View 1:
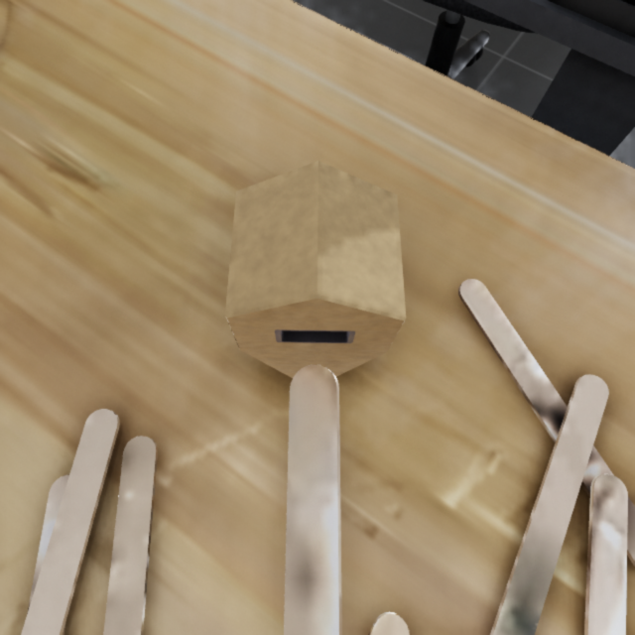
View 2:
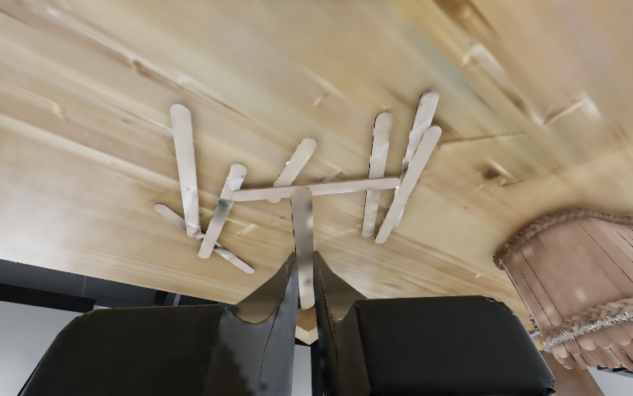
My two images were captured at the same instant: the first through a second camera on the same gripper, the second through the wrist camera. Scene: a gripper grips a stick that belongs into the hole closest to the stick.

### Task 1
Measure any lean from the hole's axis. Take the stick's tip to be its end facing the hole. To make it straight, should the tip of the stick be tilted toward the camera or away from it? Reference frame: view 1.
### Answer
The tip should be tilted 3° away from the camera.
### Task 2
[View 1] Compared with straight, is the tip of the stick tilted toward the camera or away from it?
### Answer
The tip is tilted 3° toward the camera.
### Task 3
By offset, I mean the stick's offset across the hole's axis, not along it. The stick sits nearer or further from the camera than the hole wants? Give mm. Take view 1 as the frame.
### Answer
Nearer, 7.0 mm.
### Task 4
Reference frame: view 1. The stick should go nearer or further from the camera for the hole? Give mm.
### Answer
Further, 7.0 mm.
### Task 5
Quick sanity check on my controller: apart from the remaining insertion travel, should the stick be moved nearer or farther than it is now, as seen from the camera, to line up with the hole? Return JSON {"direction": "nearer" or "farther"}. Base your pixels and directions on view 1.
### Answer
{"direction": "farther"}
